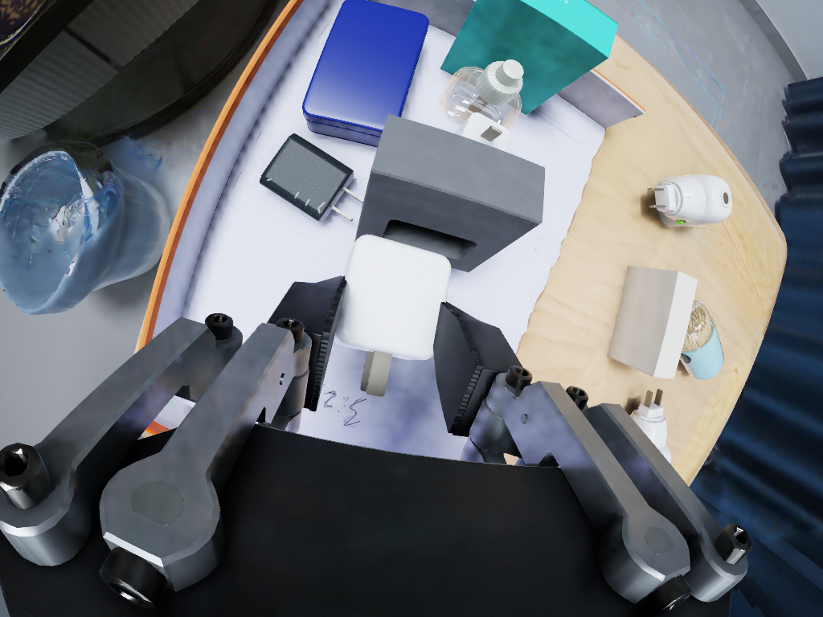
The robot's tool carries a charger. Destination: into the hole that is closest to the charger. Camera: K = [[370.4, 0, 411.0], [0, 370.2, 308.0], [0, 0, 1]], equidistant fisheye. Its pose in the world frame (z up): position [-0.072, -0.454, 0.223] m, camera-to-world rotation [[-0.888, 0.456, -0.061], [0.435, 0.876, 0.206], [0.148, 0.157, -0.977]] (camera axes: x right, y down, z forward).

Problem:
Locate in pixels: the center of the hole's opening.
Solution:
[427, 240]
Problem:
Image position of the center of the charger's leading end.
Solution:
[400, 250]
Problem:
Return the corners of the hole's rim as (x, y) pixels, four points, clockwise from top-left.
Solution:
[390, 218], [479, 243], [459, 260], [381, 239]
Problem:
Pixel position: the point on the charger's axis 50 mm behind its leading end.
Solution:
[372, 386]
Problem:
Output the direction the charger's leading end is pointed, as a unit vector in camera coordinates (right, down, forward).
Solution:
[0.19, -0.97, 0.18]
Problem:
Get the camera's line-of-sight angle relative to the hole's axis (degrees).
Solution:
68°
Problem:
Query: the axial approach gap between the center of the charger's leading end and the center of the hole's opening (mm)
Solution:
12.5 mm
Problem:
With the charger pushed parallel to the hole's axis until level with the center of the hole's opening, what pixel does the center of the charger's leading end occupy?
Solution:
[406, 220]
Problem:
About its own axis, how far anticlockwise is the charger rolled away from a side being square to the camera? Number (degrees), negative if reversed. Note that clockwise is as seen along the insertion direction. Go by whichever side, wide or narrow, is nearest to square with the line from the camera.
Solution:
-12
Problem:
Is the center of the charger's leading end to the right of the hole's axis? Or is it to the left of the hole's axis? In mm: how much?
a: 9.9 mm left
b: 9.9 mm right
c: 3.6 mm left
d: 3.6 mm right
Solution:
a
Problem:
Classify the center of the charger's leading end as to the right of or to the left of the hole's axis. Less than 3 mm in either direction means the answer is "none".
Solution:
Left
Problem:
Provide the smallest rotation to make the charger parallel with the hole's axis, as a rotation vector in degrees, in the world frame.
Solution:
[1, 0, -1]
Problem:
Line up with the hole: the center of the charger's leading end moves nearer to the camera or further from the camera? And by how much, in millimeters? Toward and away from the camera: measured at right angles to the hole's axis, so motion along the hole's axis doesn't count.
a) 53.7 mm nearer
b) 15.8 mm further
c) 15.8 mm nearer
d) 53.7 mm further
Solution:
b
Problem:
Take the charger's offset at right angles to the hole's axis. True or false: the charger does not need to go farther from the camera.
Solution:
False
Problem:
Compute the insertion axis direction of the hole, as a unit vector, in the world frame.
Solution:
[-0.62, -0.72, -0.31]
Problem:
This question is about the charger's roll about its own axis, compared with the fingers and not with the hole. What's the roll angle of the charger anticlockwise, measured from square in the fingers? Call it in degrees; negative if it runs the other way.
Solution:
-6
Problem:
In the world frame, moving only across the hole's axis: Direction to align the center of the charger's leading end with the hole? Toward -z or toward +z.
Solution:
-z
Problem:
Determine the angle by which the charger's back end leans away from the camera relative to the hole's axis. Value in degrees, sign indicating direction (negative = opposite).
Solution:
1
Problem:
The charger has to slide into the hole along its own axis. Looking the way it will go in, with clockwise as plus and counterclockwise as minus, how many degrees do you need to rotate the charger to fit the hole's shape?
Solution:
-5°
